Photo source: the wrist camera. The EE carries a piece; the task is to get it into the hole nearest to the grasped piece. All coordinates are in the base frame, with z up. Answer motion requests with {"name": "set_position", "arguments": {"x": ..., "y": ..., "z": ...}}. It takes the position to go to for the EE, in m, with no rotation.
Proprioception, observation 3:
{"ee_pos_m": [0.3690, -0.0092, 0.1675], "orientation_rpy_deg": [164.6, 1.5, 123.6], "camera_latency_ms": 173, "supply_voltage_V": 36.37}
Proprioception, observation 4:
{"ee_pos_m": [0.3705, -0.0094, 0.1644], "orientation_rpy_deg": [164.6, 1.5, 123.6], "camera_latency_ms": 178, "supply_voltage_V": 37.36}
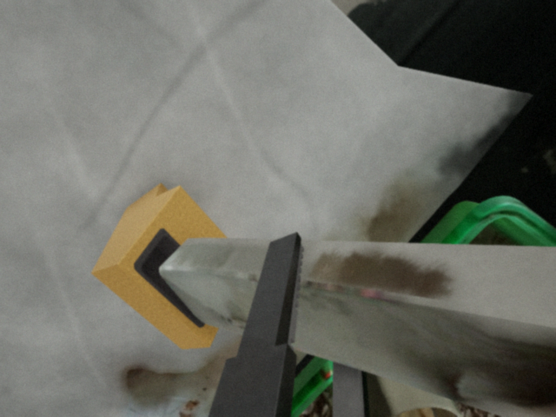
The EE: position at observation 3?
[0.3690, -0.0092, 0.1675]
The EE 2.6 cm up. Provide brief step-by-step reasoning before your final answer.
Now at [0.3705, -0.0094, 0.1644]
Move by [0.0000, 0.0000, 0.0260]
x: 0.3705 + 0.0000 = 0.3705
y: -0.0094 + 0.0000 = -0.0094
z: 0.1644 + 0.0260 = 0.1904
Final answer: {"name": "set_position", "arguments": {"x": 0.3705, "y": -0.0094, "z": 0.1904}}
